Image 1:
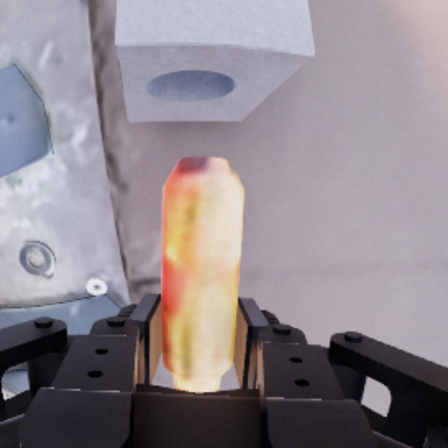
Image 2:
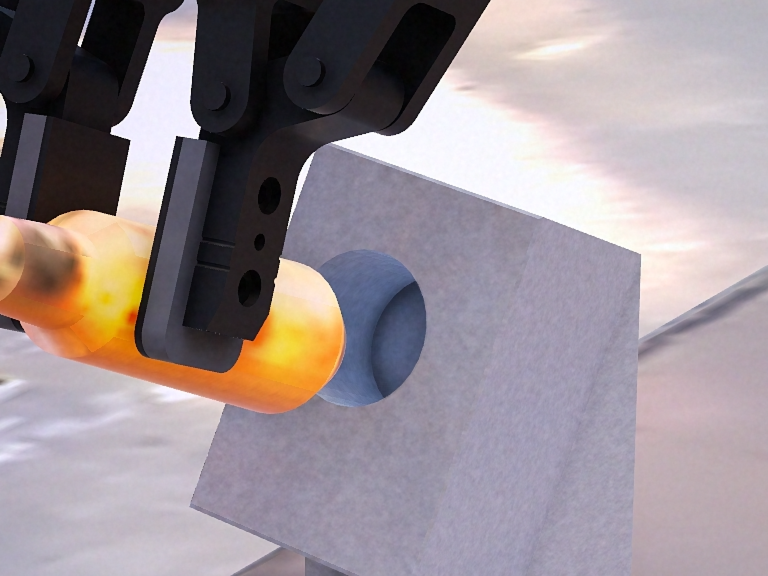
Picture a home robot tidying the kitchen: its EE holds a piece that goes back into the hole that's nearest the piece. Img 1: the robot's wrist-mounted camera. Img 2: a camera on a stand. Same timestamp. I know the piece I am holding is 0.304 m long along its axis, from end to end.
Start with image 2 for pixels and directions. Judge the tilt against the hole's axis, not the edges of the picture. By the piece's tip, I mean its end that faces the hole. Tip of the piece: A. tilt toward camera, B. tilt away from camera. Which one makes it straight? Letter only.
B

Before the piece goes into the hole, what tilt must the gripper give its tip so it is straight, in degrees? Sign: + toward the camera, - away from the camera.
-4°

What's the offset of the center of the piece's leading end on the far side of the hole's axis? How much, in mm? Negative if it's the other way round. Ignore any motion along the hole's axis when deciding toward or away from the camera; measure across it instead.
-4.1

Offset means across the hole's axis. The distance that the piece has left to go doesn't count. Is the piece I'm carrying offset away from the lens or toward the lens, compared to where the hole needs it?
It's offset toward the lens.
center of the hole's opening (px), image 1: (190, 87)
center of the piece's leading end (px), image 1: (204, 160)
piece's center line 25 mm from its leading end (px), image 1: (201, 233)
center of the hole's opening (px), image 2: (357, 327)
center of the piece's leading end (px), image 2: (306, 344)
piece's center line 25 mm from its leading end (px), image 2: (231, 325)
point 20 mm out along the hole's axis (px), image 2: (308, 314)
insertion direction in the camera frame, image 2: [0.46, 0.14, 0.88]
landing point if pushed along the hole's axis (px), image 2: (368, 359)
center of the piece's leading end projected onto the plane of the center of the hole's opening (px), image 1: (201, 92)
